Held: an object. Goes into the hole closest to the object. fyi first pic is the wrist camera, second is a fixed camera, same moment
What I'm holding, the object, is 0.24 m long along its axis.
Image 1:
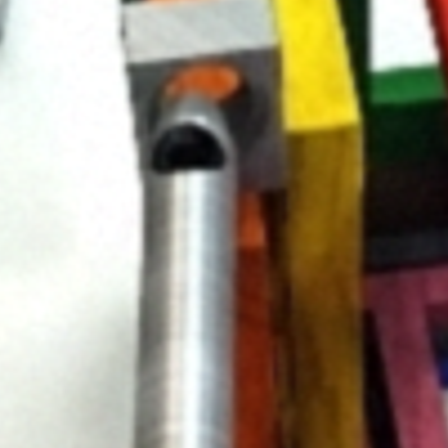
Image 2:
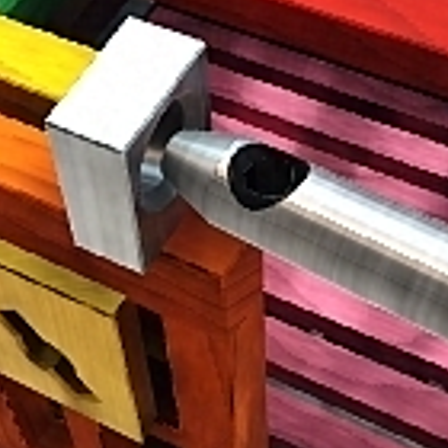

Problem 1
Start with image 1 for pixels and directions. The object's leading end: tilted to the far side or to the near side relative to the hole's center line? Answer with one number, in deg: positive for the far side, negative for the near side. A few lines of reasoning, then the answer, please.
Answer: Leading end at [192, 109]
30 mm back along its center line: [185, 348]
If it were straight, that would be at [226, 356]
The difference has a component of 11.9 px to the near side
At about 8.35 px/mm, that's 11.9 / 8.35 = 1.4 mm
Its rear end leans asin(1.4 / 30) = 3° that way, so its leading end points to the far side
=> 3

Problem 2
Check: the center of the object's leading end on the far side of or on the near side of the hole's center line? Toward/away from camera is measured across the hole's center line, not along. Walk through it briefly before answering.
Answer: Image 1: leading end at [192, 109], hole at [208, 113]
Image 2: leading end at [174, 153], hole at [171, 151]
Let g be the gap along the axis, d the offset away from image 1's camera, and s the offset to the right in image 1
s ≈ -1.4 mm
In image 1 it looks -0.6 mm out along the axis: 0.66 g + 0.76 d = -0.6
In image 2 it looks 0.3 mm out along the axis: 0.92 g + 0.33 d + 0.21 s = 0.3
Solving: g = 1.3 mm, d = -2.0 mm
=> near side

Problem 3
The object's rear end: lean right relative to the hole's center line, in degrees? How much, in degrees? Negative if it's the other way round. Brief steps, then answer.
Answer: Leading end at [192, 109]
30 mm back along its center line: [185, 348]
If it were straight, that would be at [226, 356]
The difference has a component of 39.1 px left
At about 12.17 px/mm, that's 39.1 / 12.17 = 3.2 mm
Its rear end leans asin(3.2 / 30) = 6° that way, so its leading end points right
=> -6

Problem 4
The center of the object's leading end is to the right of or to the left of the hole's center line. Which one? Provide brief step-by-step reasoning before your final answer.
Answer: Leading end at [192, 109], hole at [208, 113]
Gap along the axis ≈ 1.3 mm
Pushed straight in, it lands at [190, 99]
Its miss has a component of 15.6 px left
Scale that way ≈ 10.93 px/mm
Offset = 15.6 / 10.93 = 1.4 mm
=> left
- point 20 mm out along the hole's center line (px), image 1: [231, 271]
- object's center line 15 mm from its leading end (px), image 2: [322, 223]
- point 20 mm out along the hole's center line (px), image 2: [381, 231]
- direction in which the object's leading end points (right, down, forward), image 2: [-0.78, -0.44, 0.45]
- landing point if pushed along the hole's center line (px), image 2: [161, 148]

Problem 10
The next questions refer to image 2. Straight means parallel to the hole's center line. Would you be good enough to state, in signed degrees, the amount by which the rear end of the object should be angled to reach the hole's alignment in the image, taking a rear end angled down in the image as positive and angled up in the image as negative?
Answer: -4°

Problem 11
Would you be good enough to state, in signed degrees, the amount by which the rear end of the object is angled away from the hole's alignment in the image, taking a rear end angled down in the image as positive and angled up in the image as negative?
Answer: +4°

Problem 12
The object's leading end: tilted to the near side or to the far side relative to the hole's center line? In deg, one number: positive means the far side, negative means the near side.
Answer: 6
